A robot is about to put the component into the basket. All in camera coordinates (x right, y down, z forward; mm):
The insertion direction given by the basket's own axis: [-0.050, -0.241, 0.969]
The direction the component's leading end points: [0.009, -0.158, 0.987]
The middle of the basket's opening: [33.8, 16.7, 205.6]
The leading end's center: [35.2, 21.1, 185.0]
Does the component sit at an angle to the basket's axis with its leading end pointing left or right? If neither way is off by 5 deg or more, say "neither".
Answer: neither
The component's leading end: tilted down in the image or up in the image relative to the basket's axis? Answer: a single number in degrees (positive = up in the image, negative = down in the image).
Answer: -5
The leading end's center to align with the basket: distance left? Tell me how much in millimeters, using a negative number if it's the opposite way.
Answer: 0.4
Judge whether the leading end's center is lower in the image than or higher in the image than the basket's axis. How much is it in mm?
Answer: higher, 0.8 mm
